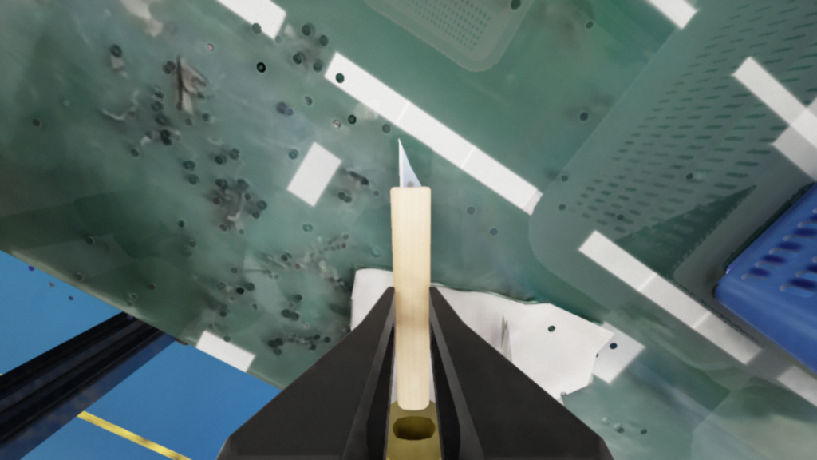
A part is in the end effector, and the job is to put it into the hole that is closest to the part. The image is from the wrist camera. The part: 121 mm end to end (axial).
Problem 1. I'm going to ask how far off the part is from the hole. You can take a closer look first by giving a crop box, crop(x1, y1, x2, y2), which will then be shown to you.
crop(340, 300, 500, 460)
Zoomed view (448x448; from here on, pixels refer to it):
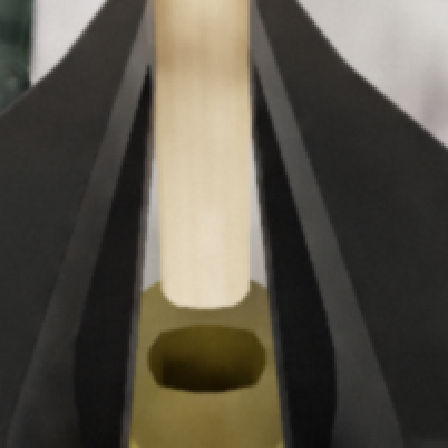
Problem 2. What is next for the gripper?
It's lined up and straight, so slide it straight in.
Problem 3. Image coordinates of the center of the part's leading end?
(205, 294)
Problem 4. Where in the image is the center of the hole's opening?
(207, 357)
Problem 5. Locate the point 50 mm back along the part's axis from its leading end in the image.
(202, 32)
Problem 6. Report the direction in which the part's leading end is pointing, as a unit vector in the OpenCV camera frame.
[0.02, 0.97, 0.25]
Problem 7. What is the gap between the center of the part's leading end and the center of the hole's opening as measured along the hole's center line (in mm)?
11.8 mm
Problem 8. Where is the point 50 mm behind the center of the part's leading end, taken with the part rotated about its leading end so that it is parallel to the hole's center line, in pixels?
(200, 33)
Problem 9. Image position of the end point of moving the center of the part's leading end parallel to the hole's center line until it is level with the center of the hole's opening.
(206, 349)
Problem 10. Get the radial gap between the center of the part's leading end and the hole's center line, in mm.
1.5 mm
